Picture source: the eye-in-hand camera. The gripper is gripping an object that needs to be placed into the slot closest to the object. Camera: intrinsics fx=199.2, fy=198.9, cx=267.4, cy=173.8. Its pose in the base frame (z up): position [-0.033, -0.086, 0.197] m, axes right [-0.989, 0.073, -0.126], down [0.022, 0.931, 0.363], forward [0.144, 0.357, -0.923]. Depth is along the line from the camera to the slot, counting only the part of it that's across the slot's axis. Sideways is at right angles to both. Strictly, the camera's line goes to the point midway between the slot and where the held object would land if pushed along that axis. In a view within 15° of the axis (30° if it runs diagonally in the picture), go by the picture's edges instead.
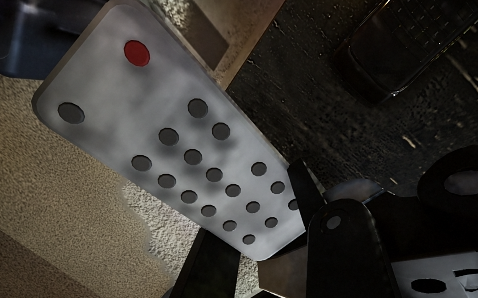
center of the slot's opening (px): [301, 236]
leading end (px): [291, 234]
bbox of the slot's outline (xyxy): [269, 215, 336, 255]
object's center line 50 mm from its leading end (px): [217, 170]
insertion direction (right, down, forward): [0.55, 0.59, 0.59]
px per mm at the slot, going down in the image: 1.7
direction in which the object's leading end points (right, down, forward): [0.62, 0.63, 0.47]
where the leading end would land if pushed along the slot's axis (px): [309, 249]
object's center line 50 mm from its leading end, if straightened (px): [223, 175]

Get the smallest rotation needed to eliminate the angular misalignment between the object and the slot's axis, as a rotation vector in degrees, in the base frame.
[-5, -5, -5]

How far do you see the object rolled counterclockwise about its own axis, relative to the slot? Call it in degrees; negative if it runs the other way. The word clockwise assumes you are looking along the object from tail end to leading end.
11

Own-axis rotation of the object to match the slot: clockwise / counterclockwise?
clockwise

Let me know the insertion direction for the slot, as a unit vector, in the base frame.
[-0.44, 0.80, -0.40]

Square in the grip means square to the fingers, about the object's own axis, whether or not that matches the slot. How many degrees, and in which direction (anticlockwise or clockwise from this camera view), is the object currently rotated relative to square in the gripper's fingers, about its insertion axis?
6°, anticlockwise

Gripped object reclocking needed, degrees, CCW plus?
-6°

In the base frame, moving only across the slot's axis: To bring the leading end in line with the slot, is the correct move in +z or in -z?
-z

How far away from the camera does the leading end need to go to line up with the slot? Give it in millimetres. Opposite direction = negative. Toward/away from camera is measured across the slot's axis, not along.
10

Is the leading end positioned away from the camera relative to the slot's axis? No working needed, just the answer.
no

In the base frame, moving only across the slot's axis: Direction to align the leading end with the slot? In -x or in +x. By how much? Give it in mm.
+x, 4 mm

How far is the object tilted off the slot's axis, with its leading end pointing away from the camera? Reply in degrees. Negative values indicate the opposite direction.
-9

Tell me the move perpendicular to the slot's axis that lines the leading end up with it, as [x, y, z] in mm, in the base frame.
[4.4, -1.9, -8.8]
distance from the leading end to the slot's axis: 10 mm
